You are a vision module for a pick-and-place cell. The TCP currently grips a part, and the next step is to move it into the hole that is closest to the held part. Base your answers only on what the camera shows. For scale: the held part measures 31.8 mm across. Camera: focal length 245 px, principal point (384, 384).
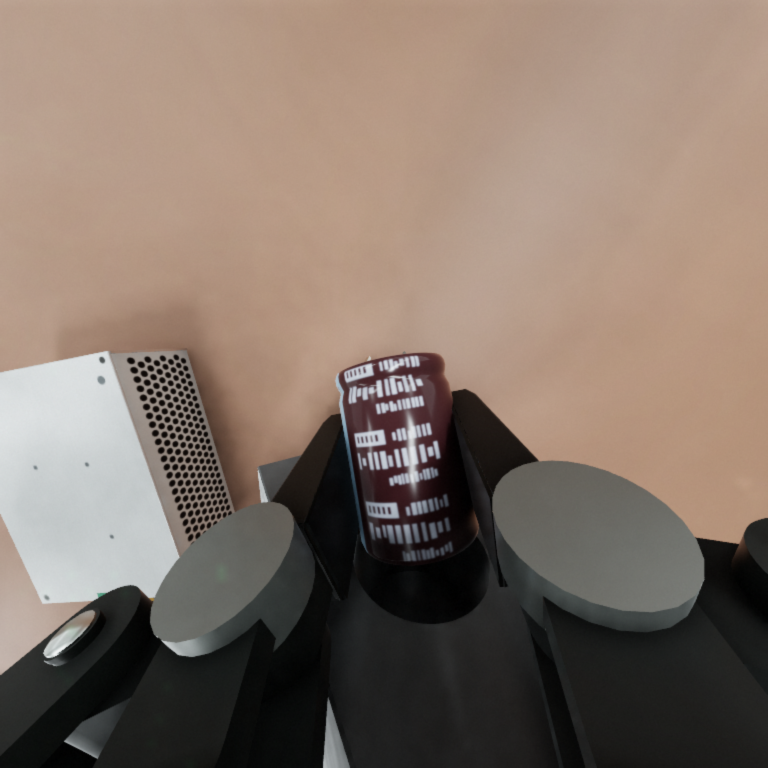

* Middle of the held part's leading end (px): (419, 530)
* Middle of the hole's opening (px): (419, 549)
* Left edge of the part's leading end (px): (364, 537)
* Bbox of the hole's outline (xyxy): [353, 506, 490, 624]
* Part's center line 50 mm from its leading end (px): (386, 354)
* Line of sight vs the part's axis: 65 degrees
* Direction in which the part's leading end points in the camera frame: [0.18, 0.98, -0.11]
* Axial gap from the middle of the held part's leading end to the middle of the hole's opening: 5.8 mm
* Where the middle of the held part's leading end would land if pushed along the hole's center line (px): (419, 548)
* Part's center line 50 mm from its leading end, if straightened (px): (422, 346)
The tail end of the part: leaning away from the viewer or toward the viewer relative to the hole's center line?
Away
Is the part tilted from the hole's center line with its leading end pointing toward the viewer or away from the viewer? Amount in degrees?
Toward, 15 degrees
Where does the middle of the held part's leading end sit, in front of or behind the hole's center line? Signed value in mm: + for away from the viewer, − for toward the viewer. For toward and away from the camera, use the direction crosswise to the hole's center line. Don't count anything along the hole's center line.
+0.2
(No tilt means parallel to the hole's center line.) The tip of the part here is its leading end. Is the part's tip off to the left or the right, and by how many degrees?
The right, 12°
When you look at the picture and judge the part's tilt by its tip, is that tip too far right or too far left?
The tip is too far right.
